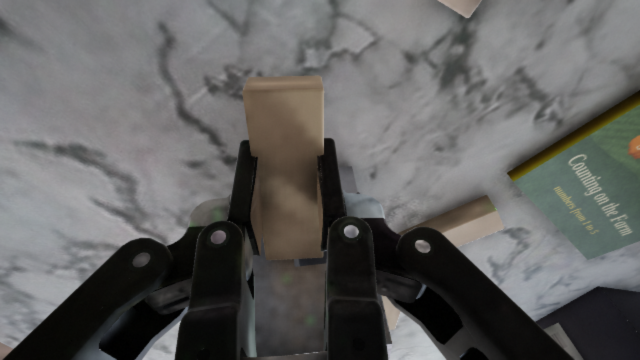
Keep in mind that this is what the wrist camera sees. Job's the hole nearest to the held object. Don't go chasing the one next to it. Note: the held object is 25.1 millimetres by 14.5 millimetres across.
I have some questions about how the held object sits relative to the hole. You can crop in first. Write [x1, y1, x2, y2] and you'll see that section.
[120, 0, 450, 330]
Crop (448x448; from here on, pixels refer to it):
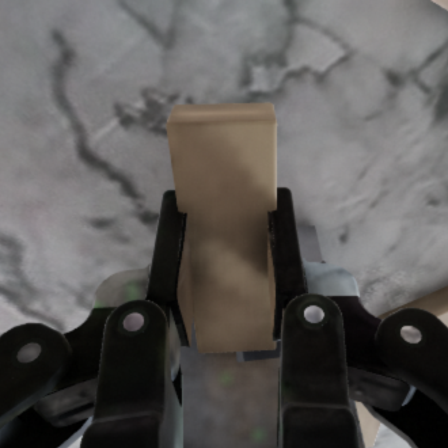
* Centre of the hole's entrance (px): [274, 338]
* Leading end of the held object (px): [237, 336]
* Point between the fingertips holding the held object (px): [230, 215]
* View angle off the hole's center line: 35°
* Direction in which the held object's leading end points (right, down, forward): [0.00, 0.83, 0.56]
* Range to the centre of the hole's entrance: 15.3 cm
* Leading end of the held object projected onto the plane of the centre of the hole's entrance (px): [239, 344]
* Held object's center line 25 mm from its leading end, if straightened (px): [226, 287]
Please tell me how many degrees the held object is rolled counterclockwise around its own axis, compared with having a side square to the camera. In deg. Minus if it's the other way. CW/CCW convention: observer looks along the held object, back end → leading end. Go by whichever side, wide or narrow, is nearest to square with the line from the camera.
-3
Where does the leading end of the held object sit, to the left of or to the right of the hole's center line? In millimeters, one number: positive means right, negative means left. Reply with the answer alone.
-12.1
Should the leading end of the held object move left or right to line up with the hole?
Right
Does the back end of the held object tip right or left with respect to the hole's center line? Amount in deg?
6° right
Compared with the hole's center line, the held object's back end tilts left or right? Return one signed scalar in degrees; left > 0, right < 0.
-6
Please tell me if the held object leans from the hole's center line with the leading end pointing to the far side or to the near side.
Near side
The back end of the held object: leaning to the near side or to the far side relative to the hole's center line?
Far side
